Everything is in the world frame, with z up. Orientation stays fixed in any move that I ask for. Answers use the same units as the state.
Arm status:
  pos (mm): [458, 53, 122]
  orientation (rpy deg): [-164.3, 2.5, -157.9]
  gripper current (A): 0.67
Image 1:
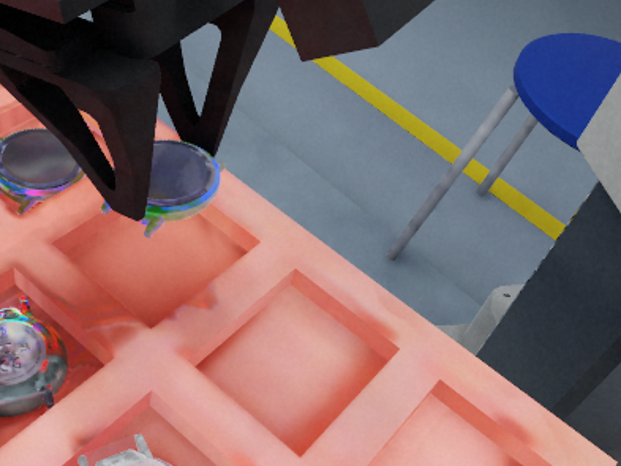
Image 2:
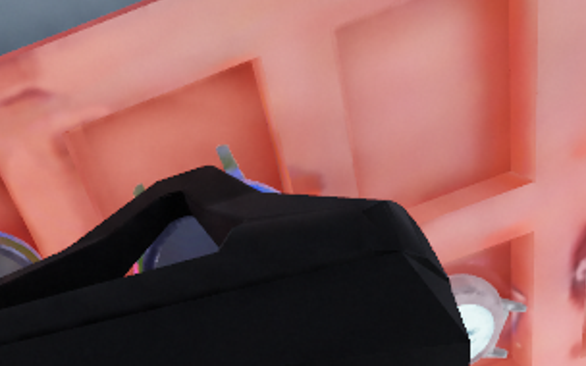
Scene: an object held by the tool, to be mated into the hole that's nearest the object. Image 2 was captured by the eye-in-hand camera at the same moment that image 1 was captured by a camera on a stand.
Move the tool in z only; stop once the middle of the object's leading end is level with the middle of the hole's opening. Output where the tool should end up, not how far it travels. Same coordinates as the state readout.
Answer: [458, 53, 90]

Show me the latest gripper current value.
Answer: 0.67 A

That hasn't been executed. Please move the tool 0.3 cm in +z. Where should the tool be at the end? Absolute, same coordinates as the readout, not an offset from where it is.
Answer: [458, 53, 125]
